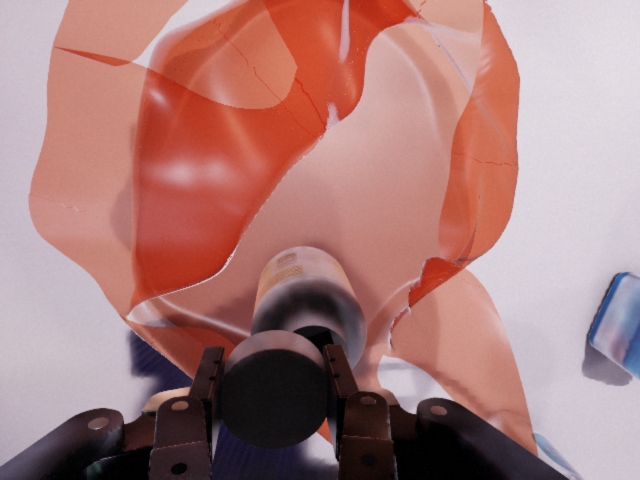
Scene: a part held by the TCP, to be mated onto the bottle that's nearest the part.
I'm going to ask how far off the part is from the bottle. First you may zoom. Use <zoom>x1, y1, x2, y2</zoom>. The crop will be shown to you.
<zoom>190, 250, 420, 480</zoom>
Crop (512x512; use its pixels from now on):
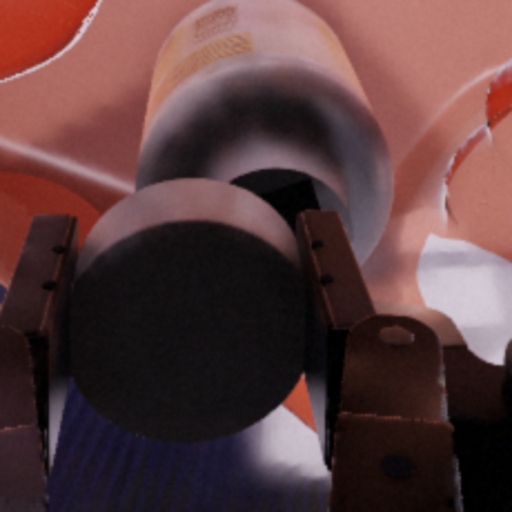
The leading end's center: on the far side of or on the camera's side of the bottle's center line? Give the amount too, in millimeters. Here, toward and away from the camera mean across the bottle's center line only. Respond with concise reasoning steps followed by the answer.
Leading end at [190, 285], bottle at [273, 243]
Gap along the axis ≈ 18.0 mm
Pushed straight on, it lands at [192, 234]
Its miss has a component of 14.5 px towards the camera
Scale that way ≈ 4.84 px/mm
Offset = 14.5 / 4.84 = 3.0 mm
Answer: 3.0 mm to the camera's side
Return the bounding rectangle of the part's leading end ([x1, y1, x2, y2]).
[73, 178, 305, 386]
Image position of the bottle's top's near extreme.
[270, 167]
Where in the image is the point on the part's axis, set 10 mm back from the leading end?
[190, 319]
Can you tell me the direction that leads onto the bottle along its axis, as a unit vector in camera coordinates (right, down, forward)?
[-0.08, -0.22, 0.97]
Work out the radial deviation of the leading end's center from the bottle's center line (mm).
15.4
